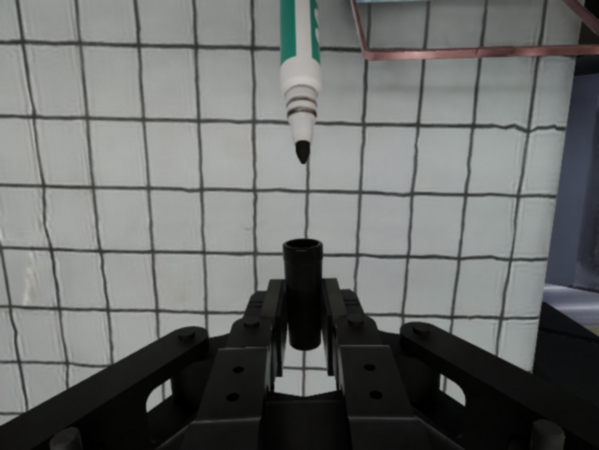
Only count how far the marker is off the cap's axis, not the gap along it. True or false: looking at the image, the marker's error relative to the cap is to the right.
True
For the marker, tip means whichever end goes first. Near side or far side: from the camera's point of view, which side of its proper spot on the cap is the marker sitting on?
Near side
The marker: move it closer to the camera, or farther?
Farther
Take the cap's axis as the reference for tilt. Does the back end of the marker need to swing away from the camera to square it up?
No
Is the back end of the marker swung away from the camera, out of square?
Yes
